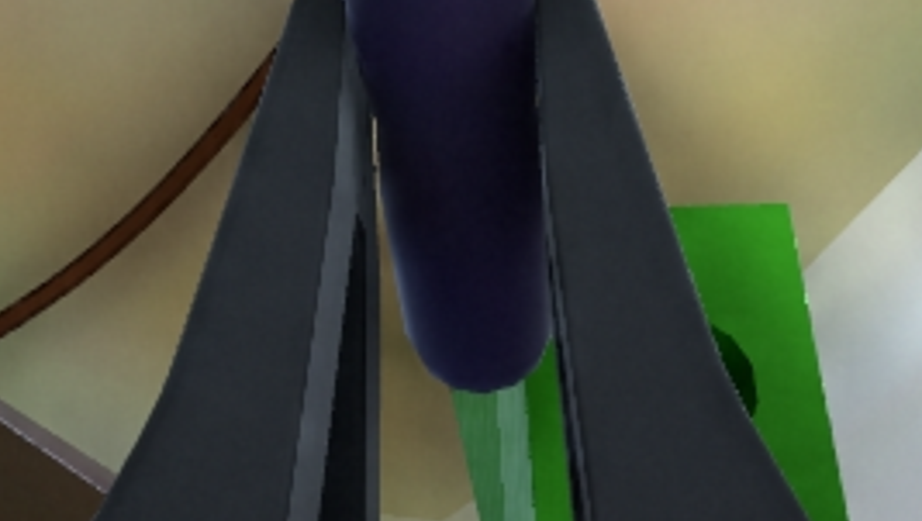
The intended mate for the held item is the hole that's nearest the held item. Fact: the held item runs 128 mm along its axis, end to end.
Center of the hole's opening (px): [677, 385]
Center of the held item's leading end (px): [482, 342]
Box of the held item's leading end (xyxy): [416, 286, 548, 401]
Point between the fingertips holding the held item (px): [446, 9]
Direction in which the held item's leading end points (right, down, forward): [0.11, 0.63, 0.77]
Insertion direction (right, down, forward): [0.03, 0.57, 0.82]
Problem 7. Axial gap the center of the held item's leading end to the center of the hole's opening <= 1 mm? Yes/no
No
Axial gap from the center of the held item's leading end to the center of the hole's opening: 3.9 mm
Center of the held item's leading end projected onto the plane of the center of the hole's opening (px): [481, 362]
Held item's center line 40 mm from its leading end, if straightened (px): [499, 68]
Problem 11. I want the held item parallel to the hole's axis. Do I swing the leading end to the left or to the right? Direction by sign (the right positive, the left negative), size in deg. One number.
-6
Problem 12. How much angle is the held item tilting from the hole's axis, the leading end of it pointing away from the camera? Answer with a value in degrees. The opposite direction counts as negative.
-3
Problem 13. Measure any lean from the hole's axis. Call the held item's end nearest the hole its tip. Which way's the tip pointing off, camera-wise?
Toward the camera.
